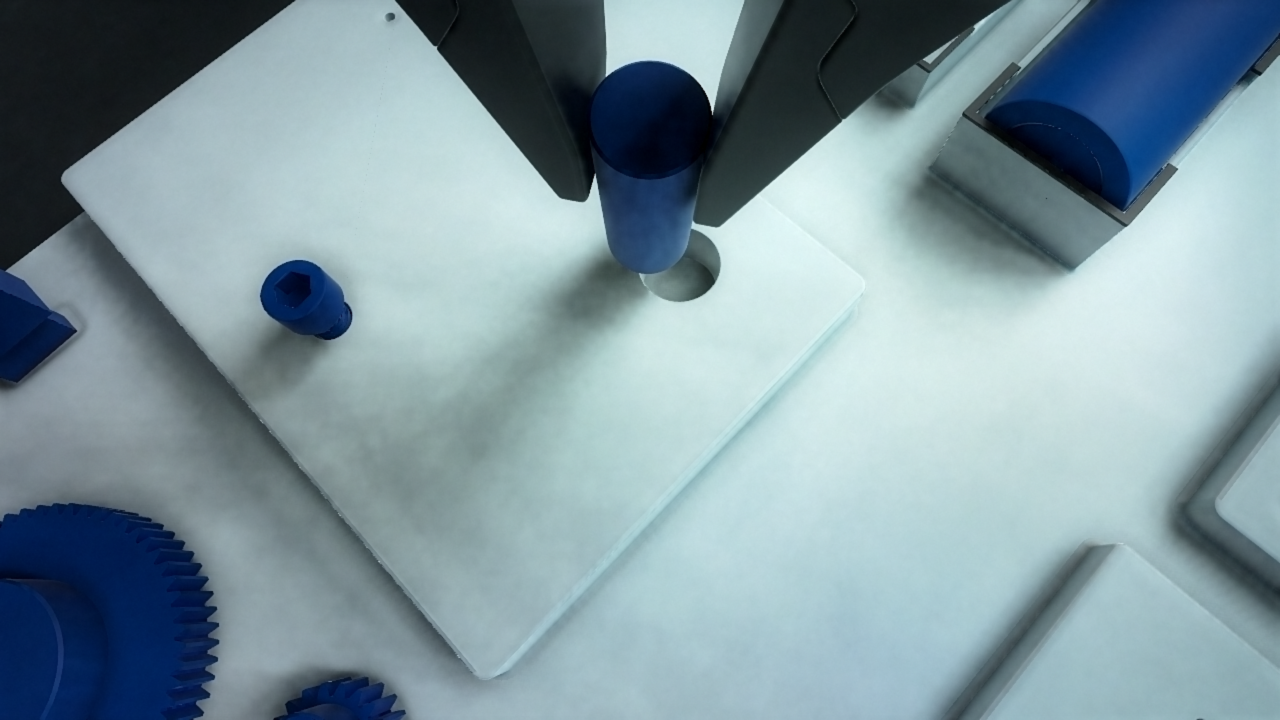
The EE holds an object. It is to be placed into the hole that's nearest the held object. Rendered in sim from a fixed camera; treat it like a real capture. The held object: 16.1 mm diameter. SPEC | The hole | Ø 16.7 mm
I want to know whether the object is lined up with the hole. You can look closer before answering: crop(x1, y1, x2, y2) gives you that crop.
crop(360, 0, 850, 490)
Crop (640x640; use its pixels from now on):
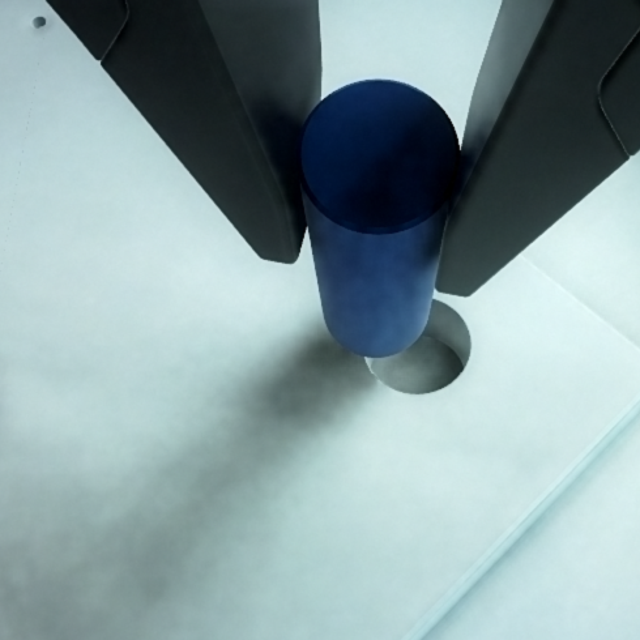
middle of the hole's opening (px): (416, 344)
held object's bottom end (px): (376, 306)
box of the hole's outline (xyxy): [364, 297, 470, 393]
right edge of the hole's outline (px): (470, 341)
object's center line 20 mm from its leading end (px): (376, 259)
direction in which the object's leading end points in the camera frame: [0.01, 0.13, 0.99]
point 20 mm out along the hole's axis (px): (416, 279)
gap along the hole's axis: 8.0 mm
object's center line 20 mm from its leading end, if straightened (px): (369, 232)
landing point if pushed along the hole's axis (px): (378, 331)
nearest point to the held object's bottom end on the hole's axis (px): (416, 320)
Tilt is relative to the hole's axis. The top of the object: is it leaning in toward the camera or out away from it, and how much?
In toward the camera, 11 degrees
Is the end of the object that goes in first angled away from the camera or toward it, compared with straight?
away
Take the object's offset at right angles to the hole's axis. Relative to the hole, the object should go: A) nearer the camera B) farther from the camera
A
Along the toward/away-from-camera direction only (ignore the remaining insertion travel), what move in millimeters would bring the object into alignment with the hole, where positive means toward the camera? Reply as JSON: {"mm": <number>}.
{"mm": 2.7}
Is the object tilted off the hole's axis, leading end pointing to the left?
yes
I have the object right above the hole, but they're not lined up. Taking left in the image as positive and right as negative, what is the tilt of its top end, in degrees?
-2°
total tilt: 11°
